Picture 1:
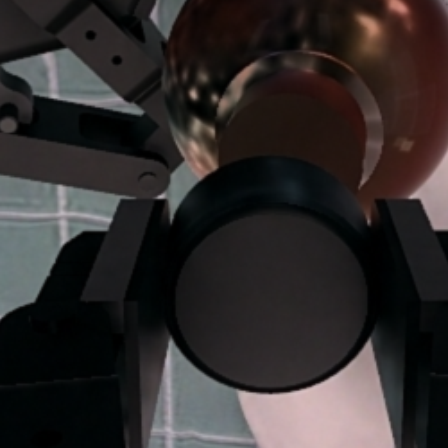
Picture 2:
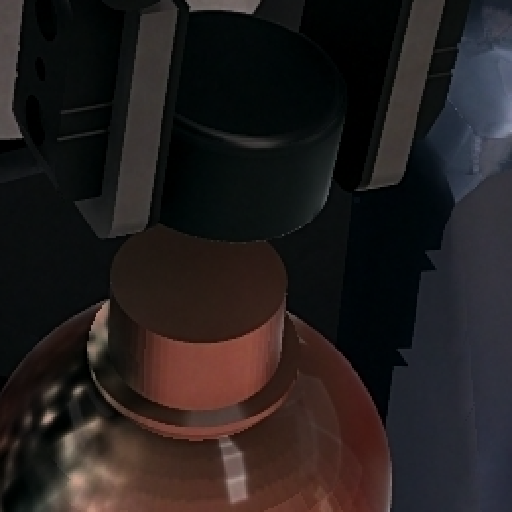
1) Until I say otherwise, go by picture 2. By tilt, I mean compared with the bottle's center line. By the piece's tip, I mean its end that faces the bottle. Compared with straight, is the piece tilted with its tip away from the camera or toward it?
It's tilted with its tip toward the camera.

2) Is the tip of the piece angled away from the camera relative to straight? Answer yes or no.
no

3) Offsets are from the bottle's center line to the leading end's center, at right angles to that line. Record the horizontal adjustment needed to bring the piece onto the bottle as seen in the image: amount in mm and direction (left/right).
1.5 mm left

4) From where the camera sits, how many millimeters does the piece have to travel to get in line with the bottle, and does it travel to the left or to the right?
1.5 mm, to the left

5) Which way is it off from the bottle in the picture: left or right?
Right

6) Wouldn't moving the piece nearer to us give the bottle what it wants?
No

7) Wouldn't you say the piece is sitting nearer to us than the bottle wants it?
Yes

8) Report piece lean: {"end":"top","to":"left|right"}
{"end":"top","to":"right"}

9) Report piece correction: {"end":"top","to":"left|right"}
{"end":"top","to":"left"}

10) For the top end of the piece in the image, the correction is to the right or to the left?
left
